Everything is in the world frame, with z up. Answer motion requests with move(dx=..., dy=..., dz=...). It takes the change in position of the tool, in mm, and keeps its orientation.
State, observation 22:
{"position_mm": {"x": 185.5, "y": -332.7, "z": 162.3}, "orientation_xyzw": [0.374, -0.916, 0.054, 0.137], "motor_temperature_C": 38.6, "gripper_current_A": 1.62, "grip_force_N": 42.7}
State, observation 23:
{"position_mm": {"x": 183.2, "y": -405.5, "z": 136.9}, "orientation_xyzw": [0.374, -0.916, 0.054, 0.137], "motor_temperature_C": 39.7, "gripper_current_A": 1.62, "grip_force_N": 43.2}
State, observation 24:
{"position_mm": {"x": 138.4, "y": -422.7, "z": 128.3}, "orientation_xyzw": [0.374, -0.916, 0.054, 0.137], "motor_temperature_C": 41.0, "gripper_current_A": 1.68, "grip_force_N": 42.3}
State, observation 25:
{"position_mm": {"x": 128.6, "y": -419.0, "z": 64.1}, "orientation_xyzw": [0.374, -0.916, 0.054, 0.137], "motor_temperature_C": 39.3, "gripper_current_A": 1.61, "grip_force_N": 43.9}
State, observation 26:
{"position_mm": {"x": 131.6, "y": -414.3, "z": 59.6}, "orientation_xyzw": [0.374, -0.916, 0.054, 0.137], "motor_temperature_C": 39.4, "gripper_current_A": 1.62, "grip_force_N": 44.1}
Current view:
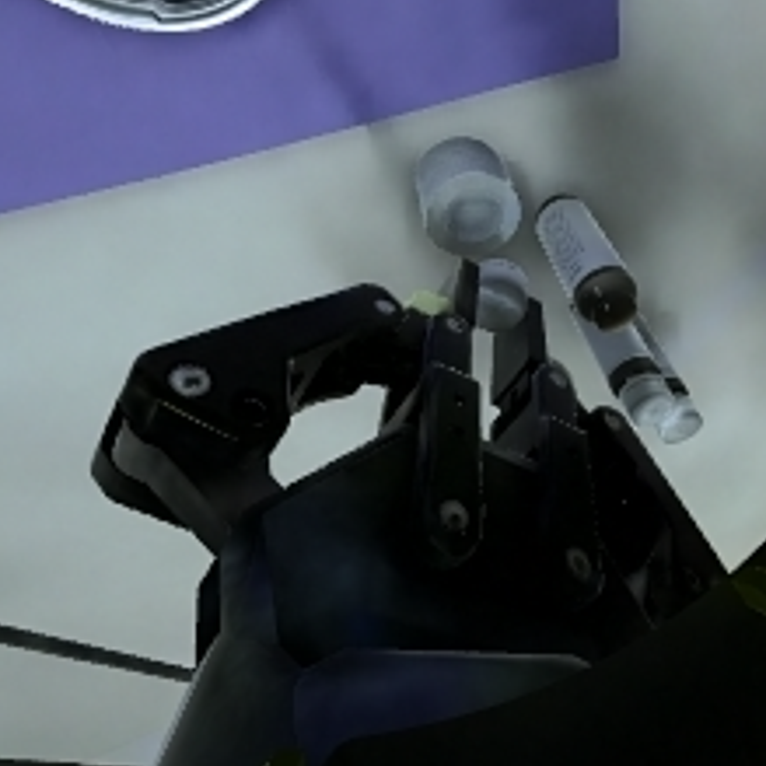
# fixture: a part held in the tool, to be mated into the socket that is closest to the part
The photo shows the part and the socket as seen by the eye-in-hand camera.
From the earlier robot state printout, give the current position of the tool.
{"x": 131.6, "y": -414.3, "z": 59.6}
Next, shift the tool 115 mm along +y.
move(dx=0.0, dy=115.0, dz=0.0)
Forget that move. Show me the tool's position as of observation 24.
{"x": 138.4, "y": -422.7, "z": 128.3}
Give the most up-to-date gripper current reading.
1.62 A
